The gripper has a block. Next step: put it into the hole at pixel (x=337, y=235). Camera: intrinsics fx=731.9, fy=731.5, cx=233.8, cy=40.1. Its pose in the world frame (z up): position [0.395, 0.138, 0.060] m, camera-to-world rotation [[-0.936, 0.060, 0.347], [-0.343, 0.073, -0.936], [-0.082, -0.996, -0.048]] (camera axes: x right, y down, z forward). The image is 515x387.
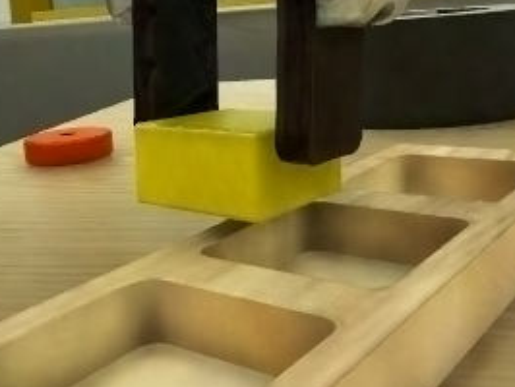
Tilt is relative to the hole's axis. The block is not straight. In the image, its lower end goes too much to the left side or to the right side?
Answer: left
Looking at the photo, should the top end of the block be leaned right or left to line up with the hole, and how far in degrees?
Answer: Left, 3°
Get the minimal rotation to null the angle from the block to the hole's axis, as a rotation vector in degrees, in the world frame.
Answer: [-3, 2, 0]
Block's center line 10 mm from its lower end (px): [239, 150]
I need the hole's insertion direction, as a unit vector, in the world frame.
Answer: [0.00, 0.00, -1.00]
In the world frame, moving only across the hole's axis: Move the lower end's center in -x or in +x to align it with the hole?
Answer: -x
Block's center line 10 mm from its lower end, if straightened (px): [236, 150]
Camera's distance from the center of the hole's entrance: 14.5 cm
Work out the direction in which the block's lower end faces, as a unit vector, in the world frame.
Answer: [0.04, 0.05, -1.00]
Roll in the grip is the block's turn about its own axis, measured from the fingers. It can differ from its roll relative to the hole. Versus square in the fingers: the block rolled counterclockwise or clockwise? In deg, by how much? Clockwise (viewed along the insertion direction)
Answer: 0°
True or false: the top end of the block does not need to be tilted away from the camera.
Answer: True
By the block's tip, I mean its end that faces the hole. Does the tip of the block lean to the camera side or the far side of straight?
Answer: It leans to the camera side, by 2°.
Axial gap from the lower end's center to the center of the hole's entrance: 0.005 m
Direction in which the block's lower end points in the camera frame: [0.03, 1.00, 0.01]
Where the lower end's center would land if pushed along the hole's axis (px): [242, 220]
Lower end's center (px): [240, 197]
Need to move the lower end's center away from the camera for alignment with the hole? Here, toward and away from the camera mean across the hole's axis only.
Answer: No
